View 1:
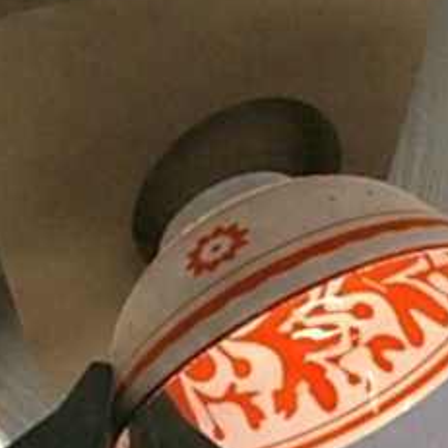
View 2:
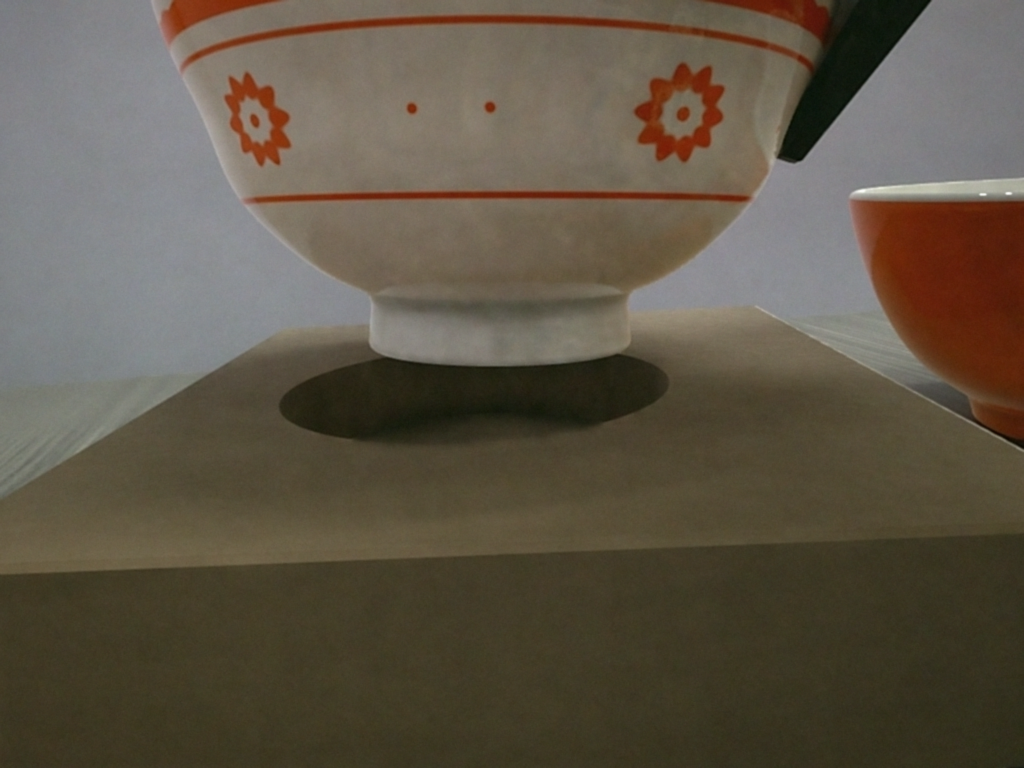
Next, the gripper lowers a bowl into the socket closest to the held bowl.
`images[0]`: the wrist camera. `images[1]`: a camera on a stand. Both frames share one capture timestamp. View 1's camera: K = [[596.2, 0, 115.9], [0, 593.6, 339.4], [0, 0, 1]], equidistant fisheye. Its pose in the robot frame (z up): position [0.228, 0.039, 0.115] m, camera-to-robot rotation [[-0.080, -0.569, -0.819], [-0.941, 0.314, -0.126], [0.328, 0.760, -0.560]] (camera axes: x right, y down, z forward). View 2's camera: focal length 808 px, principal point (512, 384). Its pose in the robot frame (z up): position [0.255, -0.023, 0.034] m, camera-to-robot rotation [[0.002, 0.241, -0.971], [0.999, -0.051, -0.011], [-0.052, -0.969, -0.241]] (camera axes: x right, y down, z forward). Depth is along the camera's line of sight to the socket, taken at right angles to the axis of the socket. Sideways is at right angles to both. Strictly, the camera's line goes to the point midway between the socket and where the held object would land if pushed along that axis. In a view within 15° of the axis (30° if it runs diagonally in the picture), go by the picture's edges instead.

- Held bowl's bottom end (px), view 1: (235, 234)
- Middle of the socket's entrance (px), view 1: (243, 199)
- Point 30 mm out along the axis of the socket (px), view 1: (293, 268)
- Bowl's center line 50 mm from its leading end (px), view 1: (309, 370)
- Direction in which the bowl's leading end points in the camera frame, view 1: [-0.29, -0.80, 0.52]
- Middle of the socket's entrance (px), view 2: (475, 383)
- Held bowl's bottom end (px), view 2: (500, 345)
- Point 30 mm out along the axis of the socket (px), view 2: (465, 221)
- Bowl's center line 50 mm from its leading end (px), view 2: (498, 76)
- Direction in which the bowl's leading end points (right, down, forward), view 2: [0.00, 0.98, 0.19]
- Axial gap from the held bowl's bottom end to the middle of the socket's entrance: 5 mm
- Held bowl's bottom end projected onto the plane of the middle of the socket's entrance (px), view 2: (501, 372)
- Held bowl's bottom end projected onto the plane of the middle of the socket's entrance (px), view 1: (227, 222)

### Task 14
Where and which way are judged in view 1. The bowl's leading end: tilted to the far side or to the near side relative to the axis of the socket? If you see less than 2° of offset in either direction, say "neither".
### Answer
neither

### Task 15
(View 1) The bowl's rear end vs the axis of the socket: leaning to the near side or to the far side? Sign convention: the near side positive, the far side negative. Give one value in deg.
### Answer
-1

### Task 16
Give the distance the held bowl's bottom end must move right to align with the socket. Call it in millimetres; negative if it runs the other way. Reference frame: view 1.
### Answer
8

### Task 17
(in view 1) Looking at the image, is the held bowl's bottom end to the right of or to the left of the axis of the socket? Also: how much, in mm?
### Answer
Left, 8 mm

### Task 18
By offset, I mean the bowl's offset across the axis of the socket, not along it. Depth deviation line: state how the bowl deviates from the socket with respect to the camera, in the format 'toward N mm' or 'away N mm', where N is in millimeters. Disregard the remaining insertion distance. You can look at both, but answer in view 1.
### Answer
away 5 mm

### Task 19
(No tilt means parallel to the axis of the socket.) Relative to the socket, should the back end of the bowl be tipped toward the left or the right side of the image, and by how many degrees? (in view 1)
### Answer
Toward the right side, 4 degrees

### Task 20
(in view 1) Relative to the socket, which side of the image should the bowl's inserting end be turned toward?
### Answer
Left
